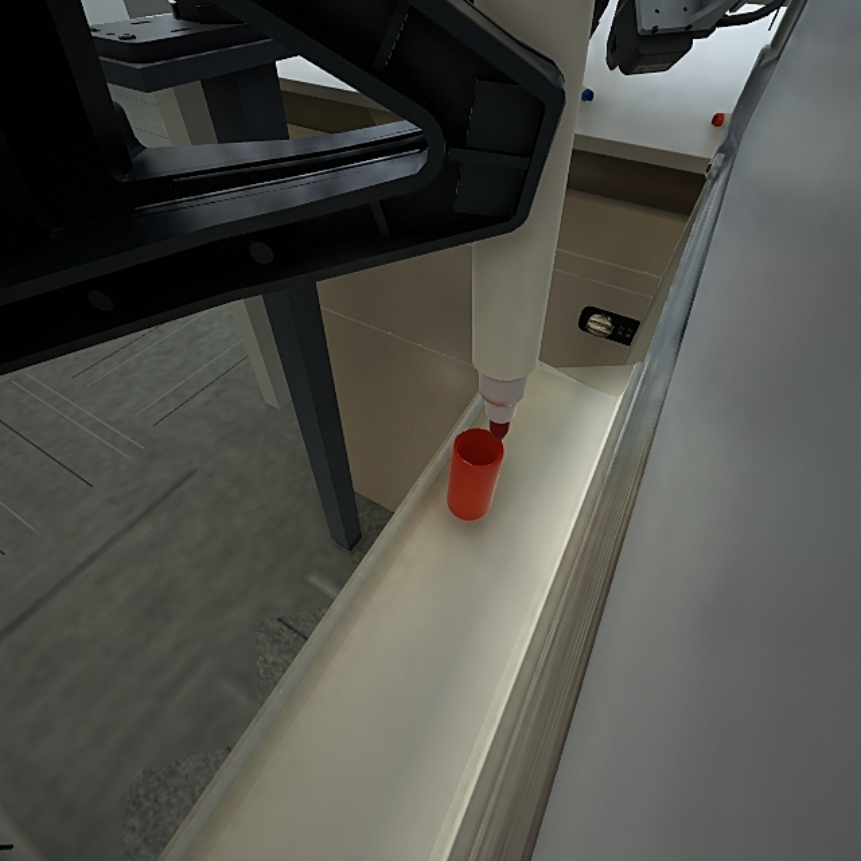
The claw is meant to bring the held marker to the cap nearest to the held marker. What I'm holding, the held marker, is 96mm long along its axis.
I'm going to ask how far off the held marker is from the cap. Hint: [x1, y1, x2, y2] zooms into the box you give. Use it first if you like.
[380, 320, 570, 510]
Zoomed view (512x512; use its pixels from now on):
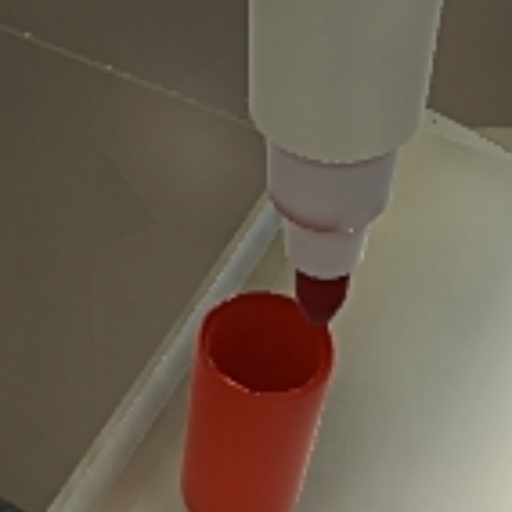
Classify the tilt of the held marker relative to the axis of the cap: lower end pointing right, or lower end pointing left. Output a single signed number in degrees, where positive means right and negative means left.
4
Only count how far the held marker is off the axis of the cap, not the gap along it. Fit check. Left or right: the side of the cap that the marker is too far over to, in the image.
Right
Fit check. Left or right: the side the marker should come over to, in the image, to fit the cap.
Left
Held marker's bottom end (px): (318, 319)
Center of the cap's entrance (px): (266, 342)
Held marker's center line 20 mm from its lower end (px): (335, 109)
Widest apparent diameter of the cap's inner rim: 118 px
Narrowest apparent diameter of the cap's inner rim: 91 px
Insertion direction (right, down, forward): [-0.02, 0.66, 0.75]
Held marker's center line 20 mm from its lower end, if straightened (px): (360, 110)
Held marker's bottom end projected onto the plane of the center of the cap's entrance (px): (313, 345)
